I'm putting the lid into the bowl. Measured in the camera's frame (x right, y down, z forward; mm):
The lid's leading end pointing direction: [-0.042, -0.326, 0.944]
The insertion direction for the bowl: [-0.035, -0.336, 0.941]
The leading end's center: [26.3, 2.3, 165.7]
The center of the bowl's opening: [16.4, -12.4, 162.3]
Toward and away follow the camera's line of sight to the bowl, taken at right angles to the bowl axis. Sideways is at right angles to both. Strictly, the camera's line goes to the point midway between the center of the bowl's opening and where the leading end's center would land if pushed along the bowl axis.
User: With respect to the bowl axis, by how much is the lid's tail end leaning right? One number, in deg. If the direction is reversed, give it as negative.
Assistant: 1
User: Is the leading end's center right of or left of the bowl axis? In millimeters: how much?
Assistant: right, 1.7 mm
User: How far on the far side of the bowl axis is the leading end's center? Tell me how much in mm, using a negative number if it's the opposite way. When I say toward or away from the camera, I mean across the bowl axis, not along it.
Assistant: 17.9
